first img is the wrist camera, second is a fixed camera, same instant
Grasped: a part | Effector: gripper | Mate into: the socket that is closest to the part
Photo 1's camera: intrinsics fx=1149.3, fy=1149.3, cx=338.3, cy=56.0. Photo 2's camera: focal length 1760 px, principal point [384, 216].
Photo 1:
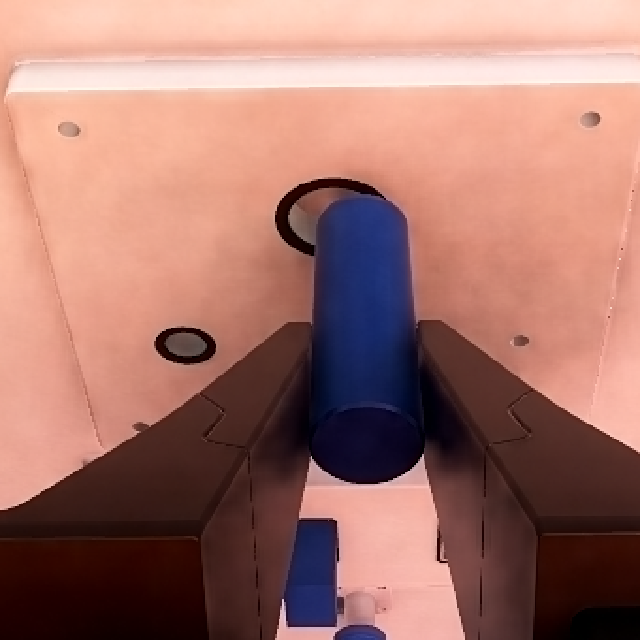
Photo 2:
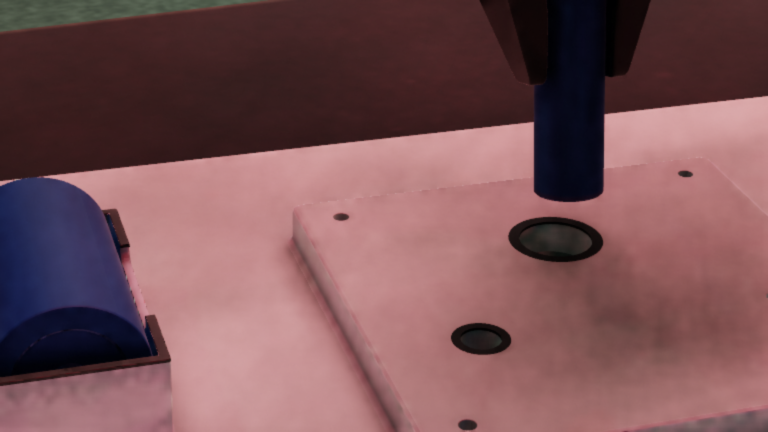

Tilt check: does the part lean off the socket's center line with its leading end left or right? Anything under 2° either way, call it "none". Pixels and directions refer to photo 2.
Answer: right

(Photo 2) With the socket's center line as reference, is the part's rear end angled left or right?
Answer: left

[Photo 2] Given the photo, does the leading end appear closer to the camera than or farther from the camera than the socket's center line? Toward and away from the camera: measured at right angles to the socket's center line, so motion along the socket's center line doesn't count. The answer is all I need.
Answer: farther

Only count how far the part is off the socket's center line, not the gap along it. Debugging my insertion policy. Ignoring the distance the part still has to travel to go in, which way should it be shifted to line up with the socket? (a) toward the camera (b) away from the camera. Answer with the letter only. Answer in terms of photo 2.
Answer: a
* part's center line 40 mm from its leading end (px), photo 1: [365, 399]
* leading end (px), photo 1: [362, 230]
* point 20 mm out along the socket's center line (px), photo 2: [561, 162]
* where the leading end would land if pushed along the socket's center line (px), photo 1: [361, 195]
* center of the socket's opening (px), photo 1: [334, 220]
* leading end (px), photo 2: [568, 192]
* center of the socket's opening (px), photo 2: [555, 238]
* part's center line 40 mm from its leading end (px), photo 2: [569, 25]
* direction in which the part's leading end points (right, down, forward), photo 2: [0.03, 0.95, 0.31]

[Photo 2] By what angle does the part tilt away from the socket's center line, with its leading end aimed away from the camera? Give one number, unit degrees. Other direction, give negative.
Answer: -9
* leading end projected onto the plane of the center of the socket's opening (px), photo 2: [566, 223]
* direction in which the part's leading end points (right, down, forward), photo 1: [0.01, -0.49, 0.87]
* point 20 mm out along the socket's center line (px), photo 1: [333, 305]

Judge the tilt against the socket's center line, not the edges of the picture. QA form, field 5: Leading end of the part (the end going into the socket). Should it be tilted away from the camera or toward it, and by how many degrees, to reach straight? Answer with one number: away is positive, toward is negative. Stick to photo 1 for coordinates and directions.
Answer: -10°

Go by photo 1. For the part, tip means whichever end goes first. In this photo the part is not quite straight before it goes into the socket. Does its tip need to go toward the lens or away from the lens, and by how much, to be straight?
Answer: Toward the lens, 10°
